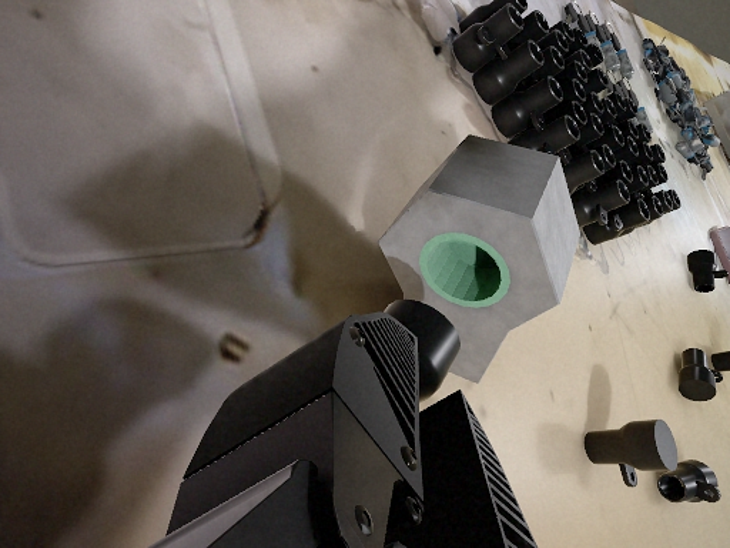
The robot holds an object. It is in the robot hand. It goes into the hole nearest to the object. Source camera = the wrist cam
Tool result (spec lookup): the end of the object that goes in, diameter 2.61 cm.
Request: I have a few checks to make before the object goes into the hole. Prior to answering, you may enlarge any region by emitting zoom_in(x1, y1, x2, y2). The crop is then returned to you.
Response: zoom_in(320, 170, 540, 390)
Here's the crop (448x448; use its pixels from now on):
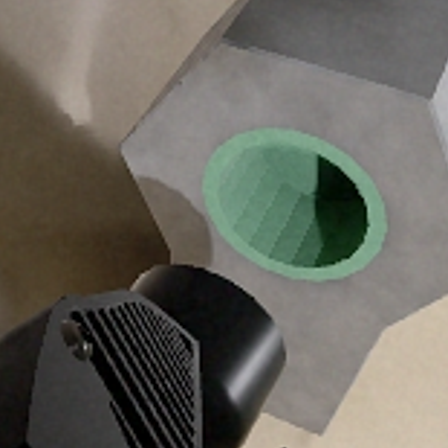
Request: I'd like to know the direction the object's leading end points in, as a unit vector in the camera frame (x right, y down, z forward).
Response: [0.50, -0.59, 0.63]
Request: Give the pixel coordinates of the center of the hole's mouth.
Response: [290, 208]
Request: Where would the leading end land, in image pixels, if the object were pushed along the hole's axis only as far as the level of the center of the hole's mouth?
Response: [272, 208]
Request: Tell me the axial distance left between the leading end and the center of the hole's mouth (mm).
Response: 31.0 mm
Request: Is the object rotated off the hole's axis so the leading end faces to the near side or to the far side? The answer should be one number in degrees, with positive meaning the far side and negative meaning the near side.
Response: -1
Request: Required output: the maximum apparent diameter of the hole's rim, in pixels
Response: 158 px
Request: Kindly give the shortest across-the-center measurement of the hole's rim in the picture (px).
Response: 114 px
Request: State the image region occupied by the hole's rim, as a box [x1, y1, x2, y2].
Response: [217, 143, 369, 268]
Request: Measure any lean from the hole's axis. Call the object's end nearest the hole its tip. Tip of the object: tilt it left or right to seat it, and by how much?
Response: Left by 3°
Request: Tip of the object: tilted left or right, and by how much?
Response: Right by 3°
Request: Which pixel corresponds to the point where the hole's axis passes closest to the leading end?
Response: [225, 331]
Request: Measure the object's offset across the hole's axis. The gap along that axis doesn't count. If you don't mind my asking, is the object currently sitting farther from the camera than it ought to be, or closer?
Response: farther
